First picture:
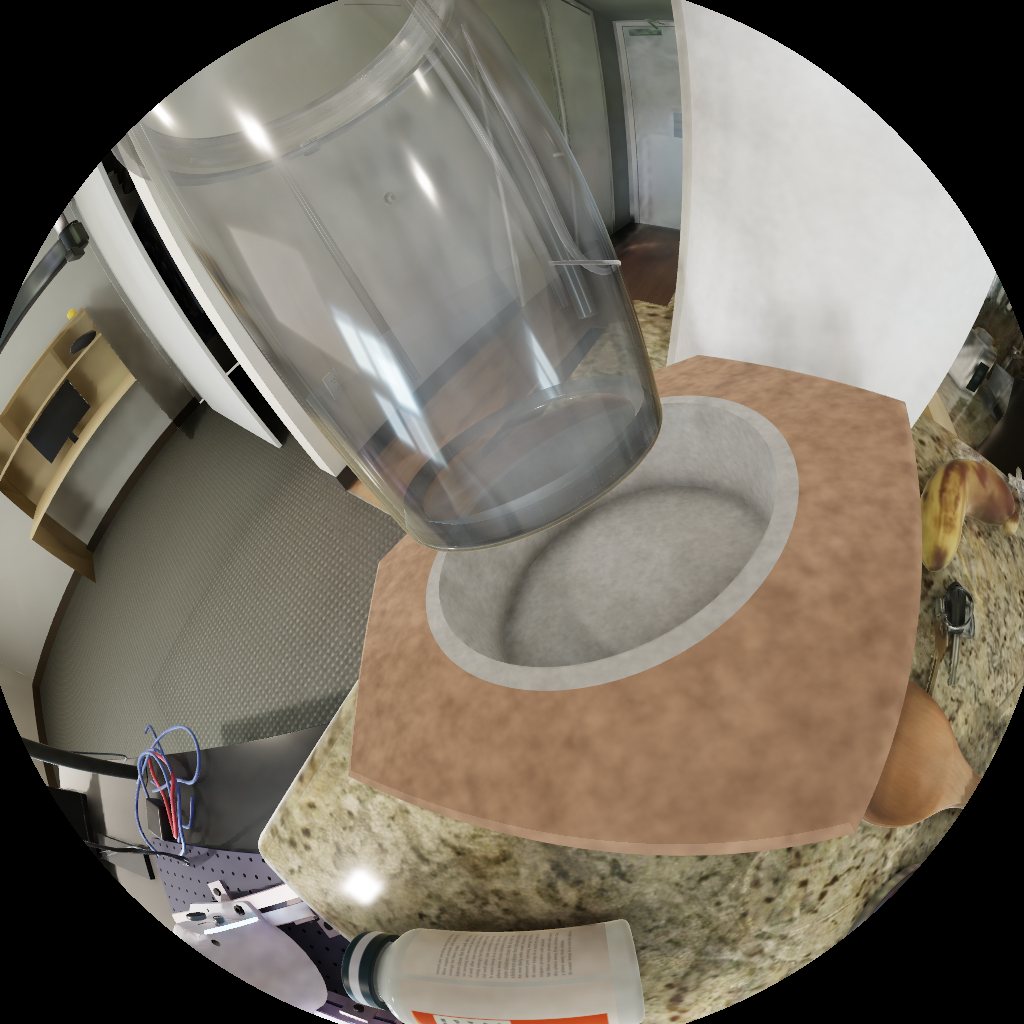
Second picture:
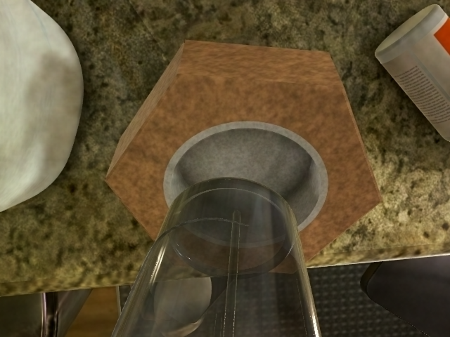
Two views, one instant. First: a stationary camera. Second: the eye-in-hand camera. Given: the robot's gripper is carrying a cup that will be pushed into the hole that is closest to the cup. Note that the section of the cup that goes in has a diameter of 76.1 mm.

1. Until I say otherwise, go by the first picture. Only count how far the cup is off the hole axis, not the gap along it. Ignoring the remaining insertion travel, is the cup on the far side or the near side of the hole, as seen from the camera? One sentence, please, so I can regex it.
It is on the far side.

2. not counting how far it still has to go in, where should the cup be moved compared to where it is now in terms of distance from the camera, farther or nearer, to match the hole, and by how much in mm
nearer, 20 mm

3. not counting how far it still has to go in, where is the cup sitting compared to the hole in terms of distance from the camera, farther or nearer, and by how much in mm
farther, 20 mm

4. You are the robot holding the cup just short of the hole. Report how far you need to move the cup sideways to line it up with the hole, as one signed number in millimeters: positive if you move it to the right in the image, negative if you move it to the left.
+7 mm

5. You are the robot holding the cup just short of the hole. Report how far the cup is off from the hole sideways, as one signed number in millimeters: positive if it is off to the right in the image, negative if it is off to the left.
-7 mm

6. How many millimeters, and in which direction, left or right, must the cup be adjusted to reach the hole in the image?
7 mm, right

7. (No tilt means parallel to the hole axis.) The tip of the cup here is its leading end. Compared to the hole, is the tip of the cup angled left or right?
Left.

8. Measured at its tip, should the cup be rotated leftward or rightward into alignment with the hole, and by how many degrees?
Rightward, 4°

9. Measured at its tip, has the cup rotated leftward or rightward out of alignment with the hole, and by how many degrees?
Leftward, 4°
